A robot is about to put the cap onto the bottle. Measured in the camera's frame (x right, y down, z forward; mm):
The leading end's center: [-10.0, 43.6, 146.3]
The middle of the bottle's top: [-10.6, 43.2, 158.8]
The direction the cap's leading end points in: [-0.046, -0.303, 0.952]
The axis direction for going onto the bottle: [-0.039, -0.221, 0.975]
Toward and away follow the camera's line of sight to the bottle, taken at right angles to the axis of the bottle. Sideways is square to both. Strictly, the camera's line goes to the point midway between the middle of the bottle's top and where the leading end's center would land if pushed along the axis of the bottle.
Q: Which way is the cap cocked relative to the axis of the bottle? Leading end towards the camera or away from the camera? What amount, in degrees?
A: Towards, 5°

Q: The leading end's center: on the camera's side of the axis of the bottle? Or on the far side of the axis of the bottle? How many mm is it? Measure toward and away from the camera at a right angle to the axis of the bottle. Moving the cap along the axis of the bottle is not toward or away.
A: Camera's side, 2 mm

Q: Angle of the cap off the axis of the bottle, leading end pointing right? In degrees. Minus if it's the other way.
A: -1
